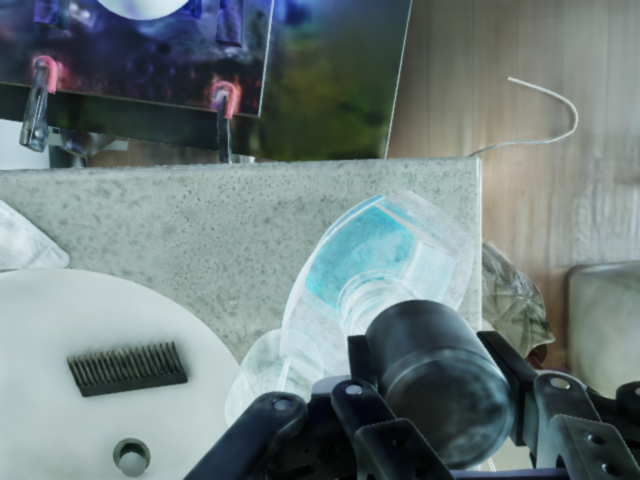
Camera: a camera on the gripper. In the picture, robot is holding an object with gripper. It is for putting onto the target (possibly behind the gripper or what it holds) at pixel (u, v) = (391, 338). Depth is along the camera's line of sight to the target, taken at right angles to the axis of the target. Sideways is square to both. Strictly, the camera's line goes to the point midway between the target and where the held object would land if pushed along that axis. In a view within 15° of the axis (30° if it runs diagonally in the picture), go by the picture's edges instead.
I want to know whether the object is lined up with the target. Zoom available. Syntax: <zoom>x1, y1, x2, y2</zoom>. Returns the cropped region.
<zoom>280, 230, 510, 460</zoom>
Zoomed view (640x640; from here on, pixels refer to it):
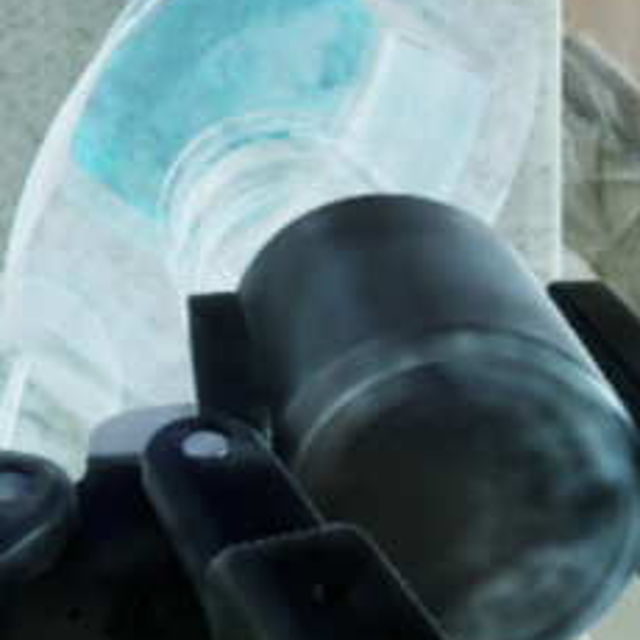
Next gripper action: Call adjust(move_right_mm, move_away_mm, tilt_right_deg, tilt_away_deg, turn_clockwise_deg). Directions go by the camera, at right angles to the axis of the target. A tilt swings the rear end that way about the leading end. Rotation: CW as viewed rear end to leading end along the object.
adjust(-7.0, -6.3, 2, -5, 0)
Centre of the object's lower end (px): (383, 337)
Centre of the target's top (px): (311, 302)
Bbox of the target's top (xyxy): [188, 183, 433, 420]
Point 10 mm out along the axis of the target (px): (320, 326)
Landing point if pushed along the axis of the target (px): (375, 321)
